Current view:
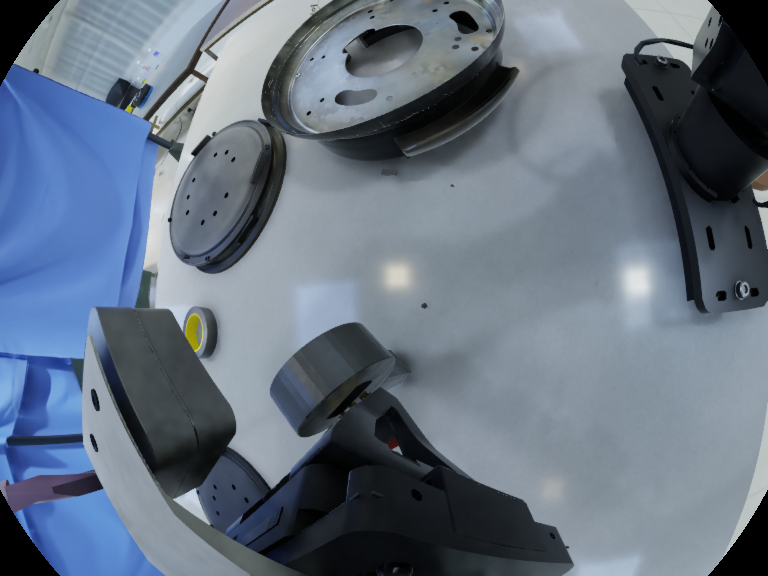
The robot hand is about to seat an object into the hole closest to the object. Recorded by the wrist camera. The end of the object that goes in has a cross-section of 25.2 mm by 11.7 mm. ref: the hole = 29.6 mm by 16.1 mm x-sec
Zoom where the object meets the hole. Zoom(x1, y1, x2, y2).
zoom(300, 330, 430, 460)
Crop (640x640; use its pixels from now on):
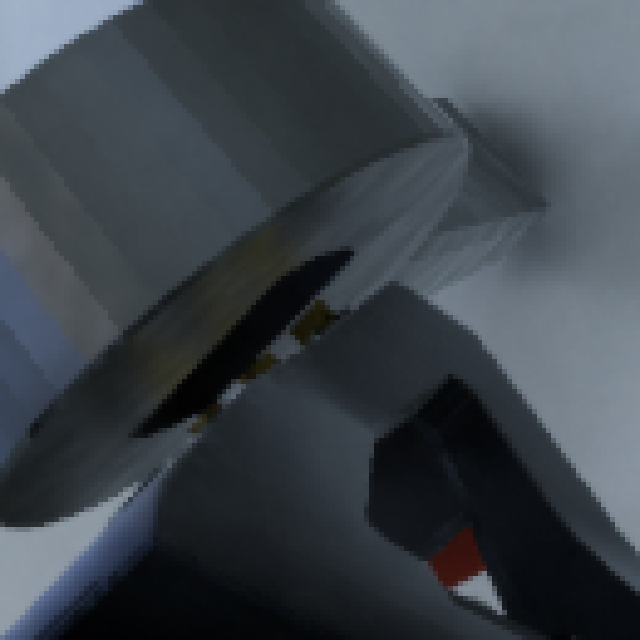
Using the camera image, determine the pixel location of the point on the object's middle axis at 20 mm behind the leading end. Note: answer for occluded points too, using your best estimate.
(389, 502)
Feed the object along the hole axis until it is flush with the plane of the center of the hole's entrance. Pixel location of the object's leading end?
(245, 356)
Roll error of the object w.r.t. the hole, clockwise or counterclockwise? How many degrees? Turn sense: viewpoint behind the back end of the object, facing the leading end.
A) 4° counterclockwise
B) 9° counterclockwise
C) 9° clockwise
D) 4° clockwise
C
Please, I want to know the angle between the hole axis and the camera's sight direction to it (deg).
78
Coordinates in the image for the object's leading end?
(253, 366)
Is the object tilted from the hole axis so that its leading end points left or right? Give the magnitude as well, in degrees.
4° left
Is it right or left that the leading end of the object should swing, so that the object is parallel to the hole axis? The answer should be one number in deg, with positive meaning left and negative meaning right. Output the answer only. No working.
-4
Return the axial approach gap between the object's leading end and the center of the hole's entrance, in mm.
1.3
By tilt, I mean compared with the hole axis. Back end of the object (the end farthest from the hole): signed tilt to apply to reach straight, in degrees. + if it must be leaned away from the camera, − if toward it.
-5°
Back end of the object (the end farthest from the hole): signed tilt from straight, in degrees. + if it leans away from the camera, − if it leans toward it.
5°
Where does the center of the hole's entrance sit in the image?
(243, 346)
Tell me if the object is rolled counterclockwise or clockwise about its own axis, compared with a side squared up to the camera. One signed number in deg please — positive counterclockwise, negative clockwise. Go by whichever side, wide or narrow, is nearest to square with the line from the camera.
22
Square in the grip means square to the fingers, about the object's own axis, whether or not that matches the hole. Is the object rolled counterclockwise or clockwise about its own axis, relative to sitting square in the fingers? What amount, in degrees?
10° clockwise
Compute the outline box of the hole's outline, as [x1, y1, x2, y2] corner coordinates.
[128, 248, 356, 439]
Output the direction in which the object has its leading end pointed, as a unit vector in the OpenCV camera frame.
[-0.71, -0.64, 0.30]
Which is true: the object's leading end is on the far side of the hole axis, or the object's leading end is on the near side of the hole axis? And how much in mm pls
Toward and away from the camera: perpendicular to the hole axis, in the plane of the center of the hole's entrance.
Can't tell exactly from this view: probably between 1.0 mm to the far side and 12.0 mm to the far side. I'd look again from closer, or from another side.
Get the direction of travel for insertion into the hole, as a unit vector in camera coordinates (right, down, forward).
[-0.66, -0.63, 0.40]
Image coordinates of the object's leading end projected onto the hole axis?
(251, 356)
